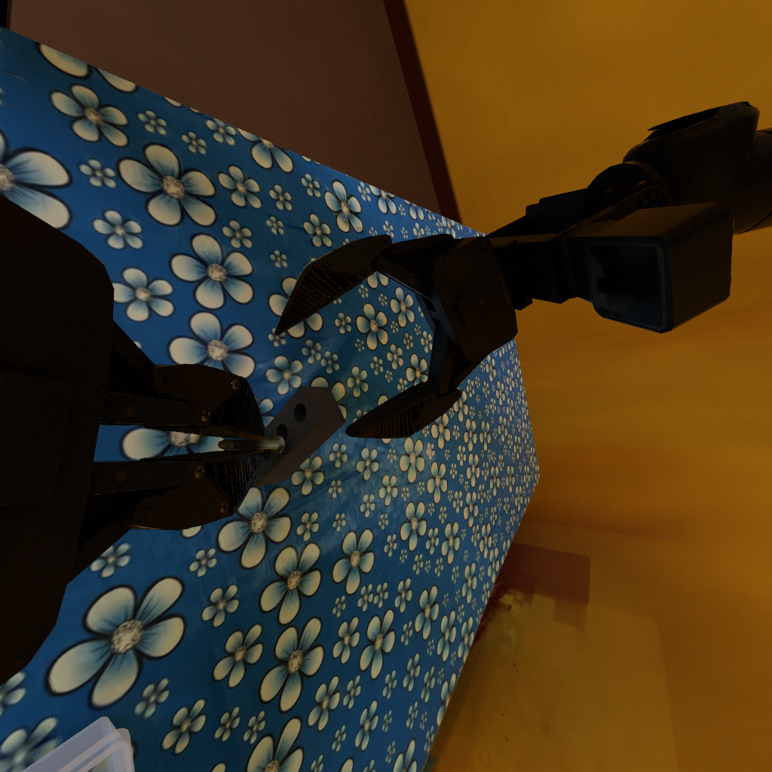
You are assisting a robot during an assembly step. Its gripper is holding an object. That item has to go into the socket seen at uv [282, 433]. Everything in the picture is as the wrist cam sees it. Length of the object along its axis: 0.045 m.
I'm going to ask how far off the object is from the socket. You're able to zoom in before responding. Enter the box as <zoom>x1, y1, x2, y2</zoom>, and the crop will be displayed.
<zoom>210, 400, 340, 530</zoom>
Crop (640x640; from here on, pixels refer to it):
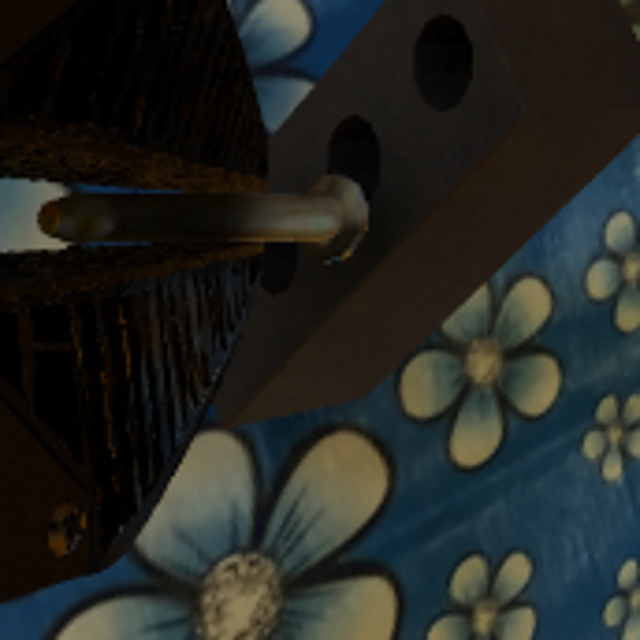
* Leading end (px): (345, 217)
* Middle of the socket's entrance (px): (353, 161)
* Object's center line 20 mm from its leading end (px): (229, 217)
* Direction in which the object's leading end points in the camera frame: [0.42, 0.16, 0.89]
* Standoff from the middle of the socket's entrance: 6.6 mm
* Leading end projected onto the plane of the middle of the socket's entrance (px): (387, 212)
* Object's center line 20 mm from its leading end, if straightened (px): (204, 233)
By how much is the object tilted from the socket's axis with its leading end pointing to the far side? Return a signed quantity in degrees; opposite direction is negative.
14
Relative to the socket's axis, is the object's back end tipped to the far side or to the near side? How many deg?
14 degrees to the near side
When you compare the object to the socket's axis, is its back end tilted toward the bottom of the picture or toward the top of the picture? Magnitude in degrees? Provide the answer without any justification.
5 degrees up
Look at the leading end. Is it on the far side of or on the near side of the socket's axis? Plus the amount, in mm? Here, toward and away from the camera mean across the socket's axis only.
7.3 mm to the near side
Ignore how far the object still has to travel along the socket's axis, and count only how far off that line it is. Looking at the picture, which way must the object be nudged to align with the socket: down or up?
Up
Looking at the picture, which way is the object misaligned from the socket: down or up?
Down
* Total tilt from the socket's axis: 15 degrees
